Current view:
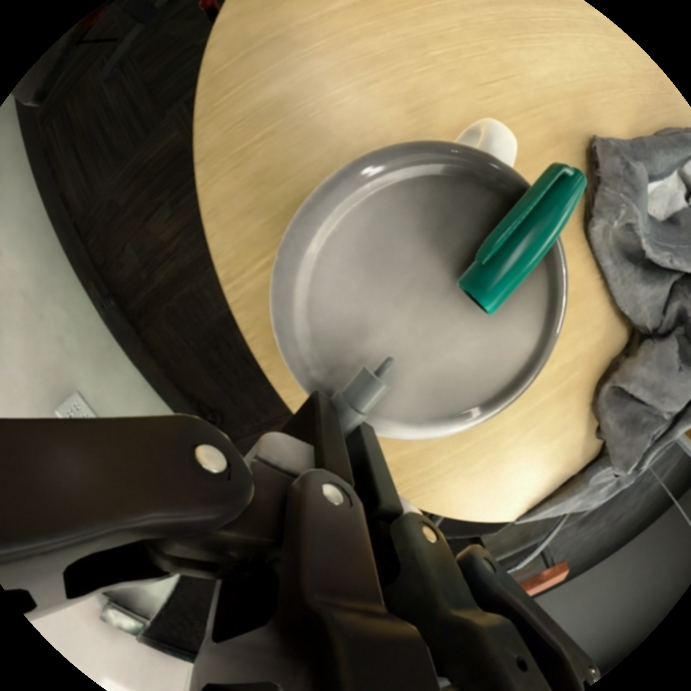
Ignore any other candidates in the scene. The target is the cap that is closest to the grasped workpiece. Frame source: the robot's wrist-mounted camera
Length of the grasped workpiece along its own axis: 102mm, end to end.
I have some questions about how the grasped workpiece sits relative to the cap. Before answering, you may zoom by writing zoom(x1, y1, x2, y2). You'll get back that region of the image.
zoom(300, 200, 560, 460)
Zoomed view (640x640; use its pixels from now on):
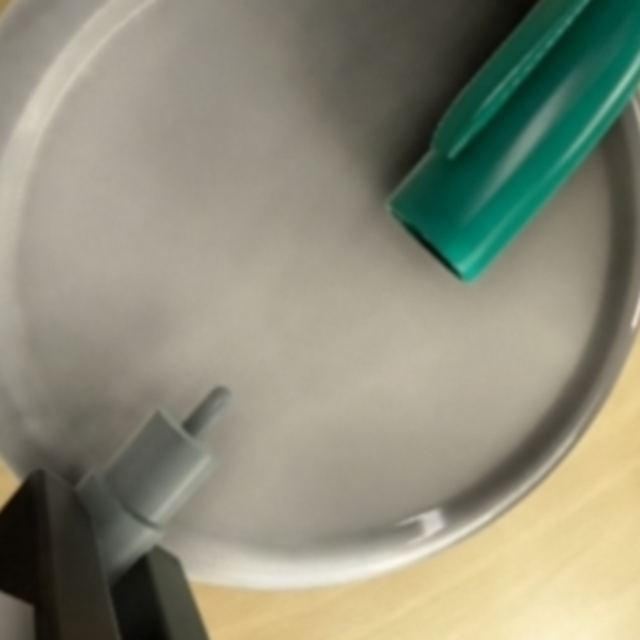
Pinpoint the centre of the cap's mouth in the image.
(426, 244)
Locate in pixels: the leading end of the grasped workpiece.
(228, 388)
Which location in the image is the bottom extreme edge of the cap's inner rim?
(463, 280)
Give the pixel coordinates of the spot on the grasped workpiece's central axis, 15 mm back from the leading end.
(142, 487)
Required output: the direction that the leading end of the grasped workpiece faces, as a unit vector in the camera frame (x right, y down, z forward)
[0.63, -0.76, -0.15]
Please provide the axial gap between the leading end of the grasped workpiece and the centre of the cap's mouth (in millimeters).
26.4 mm
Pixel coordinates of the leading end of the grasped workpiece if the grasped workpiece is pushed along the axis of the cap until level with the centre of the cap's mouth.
(394, 213)
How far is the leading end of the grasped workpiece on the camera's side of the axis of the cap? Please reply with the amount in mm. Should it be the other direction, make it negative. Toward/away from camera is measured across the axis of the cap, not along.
0.3
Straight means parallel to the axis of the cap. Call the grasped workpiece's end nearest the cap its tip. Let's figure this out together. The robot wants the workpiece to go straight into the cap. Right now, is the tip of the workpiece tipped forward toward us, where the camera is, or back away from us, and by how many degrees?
Back away from us, 10 degrees.
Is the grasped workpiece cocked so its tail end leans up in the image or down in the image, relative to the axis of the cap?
down
